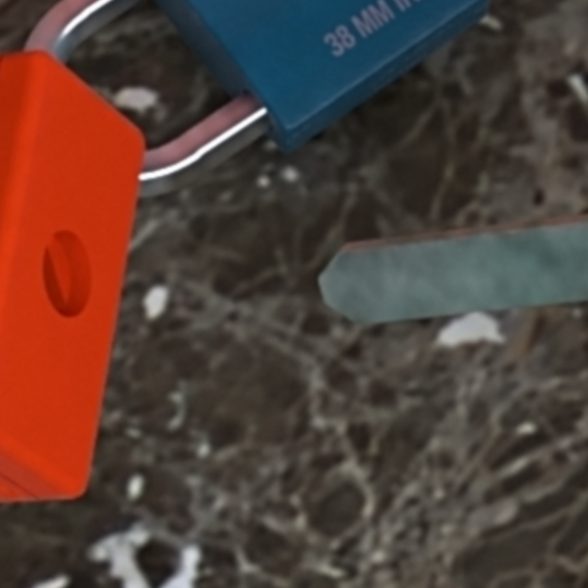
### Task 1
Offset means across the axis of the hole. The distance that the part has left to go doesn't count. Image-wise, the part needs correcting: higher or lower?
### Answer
Higher

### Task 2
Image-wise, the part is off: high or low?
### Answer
Low

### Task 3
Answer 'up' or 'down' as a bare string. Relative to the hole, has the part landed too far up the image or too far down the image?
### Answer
down

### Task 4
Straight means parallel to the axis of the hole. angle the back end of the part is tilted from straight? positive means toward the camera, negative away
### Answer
-3°

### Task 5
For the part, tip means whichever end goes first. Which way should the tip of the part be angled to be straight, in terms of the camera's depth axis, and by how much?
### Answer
Away from the camera, 3°

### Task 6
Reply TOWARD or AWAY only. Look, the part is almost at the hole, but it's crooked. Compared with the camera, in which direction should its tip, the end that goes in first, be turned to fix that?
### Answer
AWAY

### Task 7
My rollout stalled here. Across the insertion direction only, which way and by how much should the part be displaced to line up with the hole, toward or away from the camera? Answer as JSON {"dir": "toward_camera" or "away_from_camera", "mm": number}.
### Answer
{"dir": "away_from_camera", "mm": 1.7}
